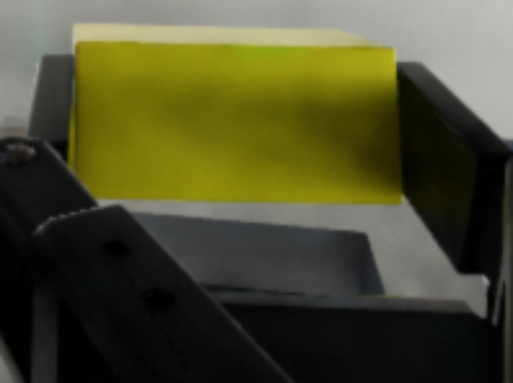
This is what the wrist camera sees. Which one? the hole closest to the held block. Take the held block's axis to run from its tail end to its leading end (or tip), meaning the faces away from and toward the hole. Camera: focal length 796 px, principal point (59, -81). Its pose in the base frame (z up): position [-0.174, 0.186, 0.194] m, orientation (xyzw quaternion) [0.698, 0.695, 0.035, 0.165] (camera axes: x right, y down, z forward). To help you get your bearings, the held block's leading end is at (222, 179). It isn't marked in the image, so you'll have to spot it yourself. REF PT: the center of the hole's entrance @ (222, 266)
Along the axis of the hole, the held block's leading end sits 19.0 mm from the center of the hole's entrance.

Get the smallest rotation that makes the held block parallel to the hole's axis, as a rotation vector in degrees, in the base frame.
[0, 17, 0]

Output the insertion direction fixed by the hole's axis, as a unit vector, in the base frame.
[1.00, 0.00, 0.00]

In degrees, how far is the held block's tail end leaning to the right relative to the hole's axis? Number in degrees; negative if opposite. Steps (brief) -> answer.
Leading end at (222, 179)
20 mm back along its center line: (224, 80)
If it were straight, that would be at (225, 91)
The difference has a component of 1.3 px to the left
At about 5.14 px/mm, that's 1.3 / 5.14 = 0.3 mm
Its tail end leans asin(0.3 / 20) = 1° that way, so its leading end points to the right
=> -1

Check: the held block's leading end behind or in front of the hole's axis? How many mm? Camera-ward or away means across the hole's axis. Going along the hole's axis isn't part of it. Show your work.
Leading end at (222, 179), hole at (222, 266)
Gap along the axis ≈ 19.0 mm
Pushed straight in, it lands at (220, 258)
Its miss has a component of 6.9 px away from the viewer
Scale that way ≈ 3.28 px/mm
Offset = 6.9 / 3.28 = 2.1 mm
=> behind, 2.1 mm

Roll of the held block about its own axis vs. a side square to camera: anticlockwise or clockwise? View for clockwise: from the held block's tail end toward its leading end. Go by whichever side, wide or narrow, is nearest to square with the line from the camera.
anticlockwise

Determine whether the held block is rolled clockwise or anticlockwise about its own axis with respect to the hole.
anticlockwise

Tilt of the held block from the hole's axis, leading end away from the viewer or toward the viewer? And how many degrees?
toward, 17°

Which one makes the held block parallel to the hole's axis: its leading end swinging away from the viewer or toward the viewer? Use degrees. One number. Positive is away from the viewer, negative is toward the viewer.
17

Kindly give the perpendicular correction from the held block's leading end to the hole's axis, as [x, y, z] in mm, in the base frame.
[0.0, 0.5, 2.1]

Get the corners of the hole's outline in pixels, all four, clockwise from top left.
(84, 207), (368, 232), (399, 341), (60, 303)

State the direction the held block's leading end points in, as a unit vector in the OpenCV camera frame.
[-0.02, 1.00, -0.02]

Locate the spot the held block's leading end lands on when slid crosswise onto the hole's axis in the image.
(225, 186)
